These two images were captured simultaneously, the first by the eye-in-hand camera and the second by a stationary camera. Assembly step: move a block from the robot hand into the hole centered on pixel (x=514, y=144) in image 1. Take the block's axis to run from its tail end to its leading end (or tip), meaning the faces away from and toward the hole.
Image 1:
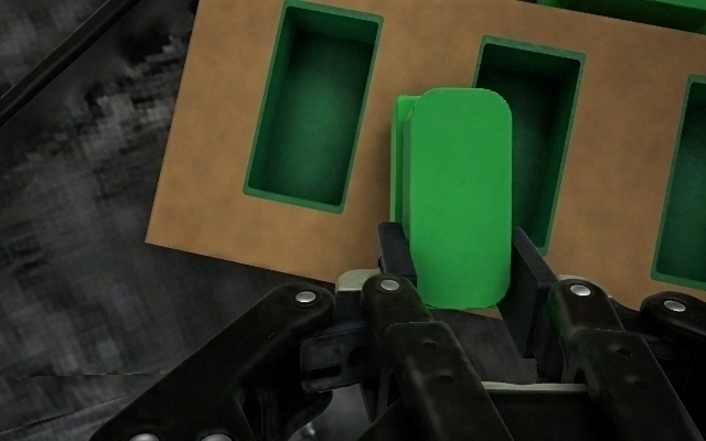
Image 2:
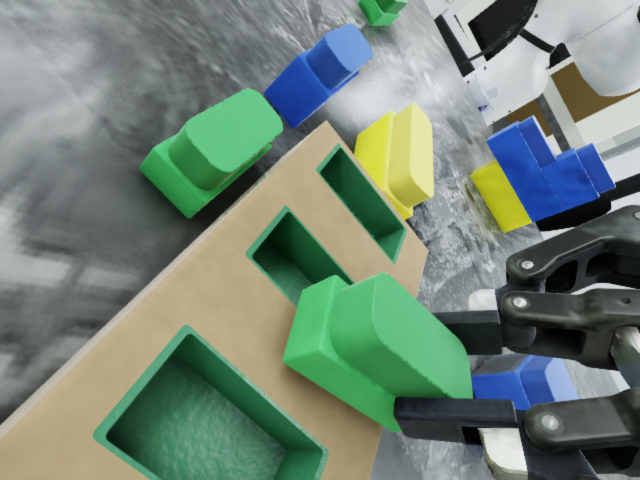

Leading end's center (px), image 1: (438, 205)
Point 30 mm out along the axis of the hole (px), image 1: (537, 125)
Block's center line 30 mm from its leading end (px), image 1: (456, 199)
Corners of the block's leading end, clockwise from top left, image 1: (391, 108), (486, 110), (484, 302), (388, 301)
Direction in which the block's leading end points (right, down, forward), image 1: [-0.03, 0.03, 1.00]
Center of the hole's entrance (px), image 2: (321, 285)
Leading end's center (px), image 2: (348, 362)
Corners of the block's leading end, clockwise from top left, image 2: (302, 288), (397, 362), (394, 433), (281, 362)
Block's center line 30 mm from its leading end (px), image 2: (413, 345)
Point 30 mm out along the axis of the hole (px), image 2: (375, 264)
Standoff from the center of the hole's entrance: 4.0 mm
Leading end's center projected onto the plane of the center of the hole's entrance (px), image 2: (341, 363)
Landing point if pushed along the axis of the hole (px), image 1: (436, 206)

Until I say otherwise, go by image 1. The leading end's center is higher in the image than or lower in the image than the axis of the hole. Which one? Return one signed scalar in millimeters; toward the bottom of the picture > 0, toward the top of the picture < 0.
20.4

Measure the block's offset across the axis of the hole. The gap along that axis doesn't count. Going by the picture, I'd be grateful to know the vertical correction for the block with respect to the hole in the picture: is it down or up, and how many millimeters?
Up, 20.4 mm

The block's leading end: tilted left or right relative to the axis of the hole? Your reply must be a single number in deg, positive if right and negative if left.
-4

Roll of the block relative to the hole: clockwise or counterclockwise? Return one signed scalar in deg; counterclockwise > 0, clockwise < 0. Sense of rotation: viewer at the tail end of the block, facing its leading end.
11

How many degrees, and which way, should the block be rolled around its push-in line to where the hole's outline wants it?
11° clockwise.

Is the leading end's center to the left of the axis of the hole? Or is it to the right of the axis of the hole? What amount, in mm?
Left, 25.6 mm

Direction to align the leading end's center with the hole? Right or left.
Right

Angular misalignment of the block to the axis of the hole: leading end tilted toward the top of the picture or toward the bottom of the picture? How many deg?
Up, 1°
